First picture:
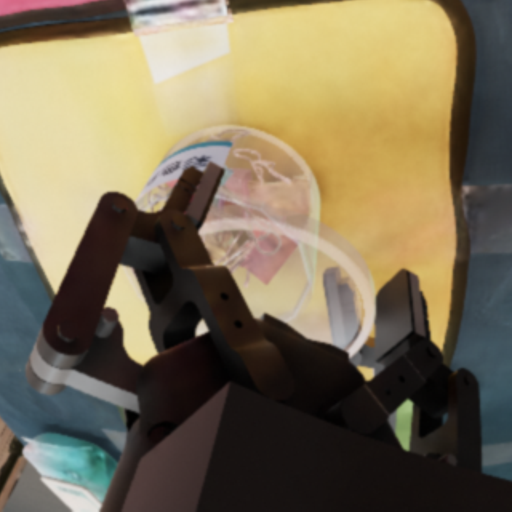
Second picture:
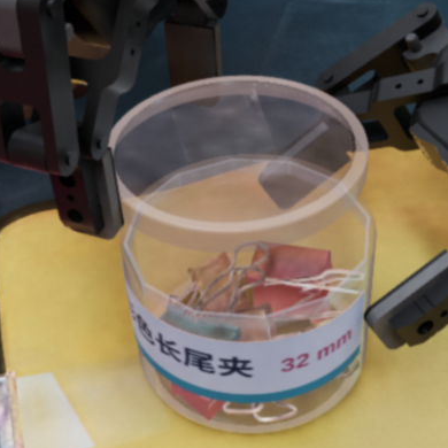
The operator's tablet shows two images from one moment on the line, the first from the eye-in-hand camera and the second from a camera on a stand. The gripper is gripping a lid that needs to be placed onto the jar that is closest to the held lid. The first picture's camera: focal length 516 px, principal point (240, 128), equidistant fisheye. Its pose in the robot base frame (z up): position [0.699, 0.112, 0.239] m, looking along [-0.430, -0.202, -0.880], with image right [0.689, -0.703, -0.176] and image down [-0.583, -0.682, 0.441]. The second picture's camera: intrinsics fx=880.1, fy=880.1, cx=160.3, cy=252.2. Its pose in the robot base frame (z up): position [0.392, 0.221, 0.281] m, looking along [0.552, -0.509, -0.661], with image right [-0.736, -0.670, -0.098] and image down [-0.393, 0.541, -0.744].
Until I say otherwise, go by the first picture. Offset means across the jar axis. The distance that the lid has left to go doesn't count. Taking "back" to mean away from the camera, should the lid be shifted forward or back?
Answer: back
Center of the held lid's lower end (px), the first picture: (259, 297)
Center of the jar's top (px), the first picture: (212, 274)
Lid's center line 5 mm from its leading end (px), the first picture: (257, 305)
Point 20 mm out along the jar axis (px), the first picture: (202, 304)
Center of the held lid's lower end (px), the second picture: (233, 165)
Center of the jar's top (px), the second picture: (246, 230)
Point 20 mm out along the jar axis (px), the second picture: (244, 187)
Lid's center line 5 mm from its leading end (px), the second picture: (233, 154)
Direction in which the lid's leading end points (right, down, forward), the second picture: [0.09, 0.74, 0.67]
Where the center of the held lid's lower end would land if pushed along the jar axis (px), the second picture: (235, 191)
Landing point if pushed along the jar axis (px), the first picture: (263, 277)
